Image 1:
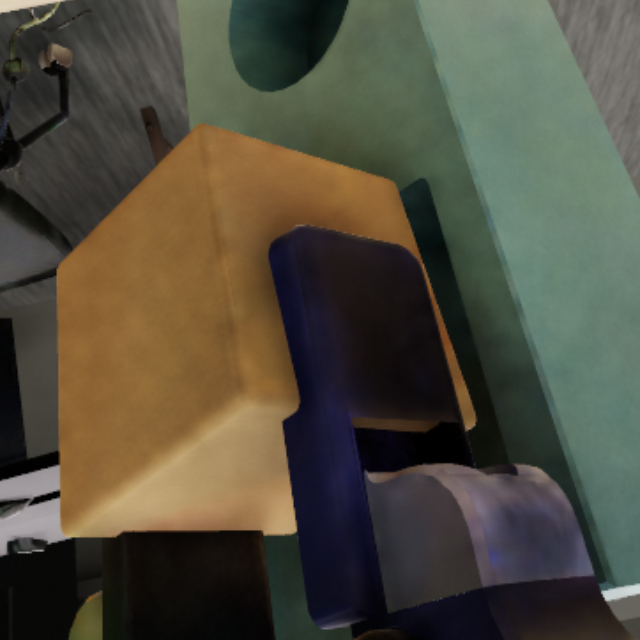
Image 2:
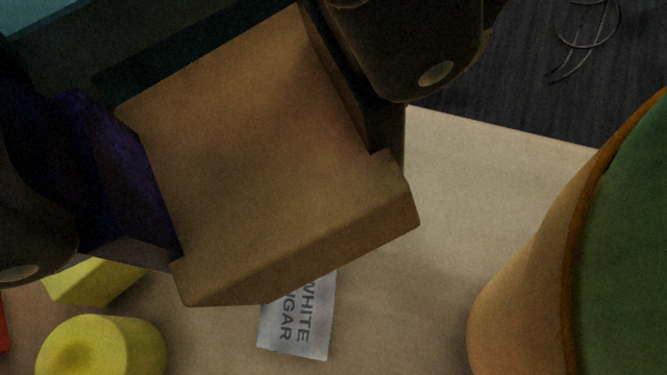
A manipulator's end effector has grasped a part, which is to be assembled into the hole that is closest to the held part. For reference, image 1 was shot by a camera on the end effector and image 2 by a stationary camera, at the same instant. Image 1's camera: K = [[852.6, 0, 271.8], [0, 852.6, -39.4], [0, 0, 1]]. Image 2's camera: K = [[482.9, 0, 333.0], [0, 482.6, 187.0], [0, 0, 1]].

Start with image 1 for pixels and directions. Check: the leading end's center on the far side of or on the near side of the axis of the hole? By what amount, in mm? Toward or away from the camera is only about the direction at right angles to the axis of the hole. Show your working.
Image 1: leading end at (346, 351), hole at (362, 357)
Image 2: leading end at (245, 94), hole at (239, 80)
Let g be the gap along the axis, d the offset away from image 1's camera, and s the offset downward in image 1
s ≈ -0.7 mm
In image 1 it looks 2.3 mm out along the axis: 0.72 g + 0.69 d = 2.3
In image 2 it looks 0.0 mm across the axis (right is positive): 0.95 d + 0.3 s = 0.0
Solving: g = 3.0 mm, d = 0.2 mm
So: 0.2 mm to the far side

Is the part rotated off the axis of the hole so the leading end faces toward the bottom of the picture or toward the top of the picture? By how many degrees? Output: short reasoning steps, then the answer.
Leading end at (346, 351)
30 mm back along its center line: (176, 326)
If it were straight, that would be at (173, 337)
The difference has a component of 11.6 px toward the top of the picture
At about 8.58 px/mm, that's 11.6 / 8.58 = 1.4 mm
Its rear end leans asin(1.4 / 30) = 3° that way, so its leading end points toward the bottom of the picture
So: 3° down

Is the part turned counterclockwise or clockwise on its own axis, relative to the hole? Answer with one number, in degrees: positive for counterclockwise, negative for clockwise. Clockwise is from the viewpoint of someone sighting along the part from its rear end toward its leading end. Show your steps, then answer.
Across its leading end, its midline runs from (318, 242) to (381, 485)
Matched to the hole, that would run from (326, 236) to (370, 490)
So it's rolled about 7° counterclockwise
So: +7

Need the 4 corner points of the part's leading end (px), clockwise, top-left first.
(248, 299), (396, 178), (484, 424), (292, 537)

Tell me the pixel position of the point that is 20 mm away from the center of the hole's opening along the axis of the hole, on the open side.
(255, 349)

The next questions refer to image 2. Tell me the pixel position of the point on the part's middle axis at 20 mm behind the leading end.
(285, 180)

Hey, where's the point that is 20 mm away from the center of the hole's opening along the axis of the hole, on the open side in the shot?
(279, 162)

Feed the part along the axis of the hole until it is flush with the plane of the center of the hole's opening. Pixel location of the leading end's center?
(240, 82)

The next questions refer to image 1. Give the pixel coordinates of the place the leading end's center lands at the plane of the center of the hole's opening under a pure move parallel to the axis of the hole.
(361, 352)

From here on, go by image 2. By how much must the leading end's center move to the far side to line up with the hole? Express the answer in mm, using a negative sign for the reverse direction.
-0.7

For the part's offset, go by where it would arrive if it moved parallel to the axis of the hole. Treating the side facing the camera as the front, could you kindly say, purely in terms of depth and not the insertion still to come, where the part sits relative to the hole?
Behind it
